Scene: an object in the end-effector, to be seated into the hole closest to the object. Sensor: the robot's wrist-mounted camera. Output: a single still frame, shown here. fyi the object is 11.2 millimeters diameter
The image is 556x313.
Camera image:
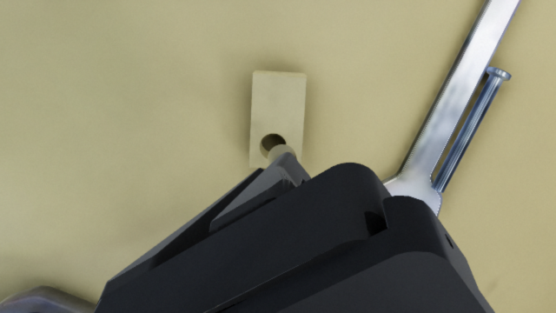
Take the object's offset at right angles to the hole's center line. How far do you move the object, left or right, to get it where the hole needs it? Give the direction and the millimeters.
3.9 mm left
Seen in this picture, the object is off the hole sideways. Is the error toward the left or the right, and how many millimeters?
Toward the right, 3.9 mm
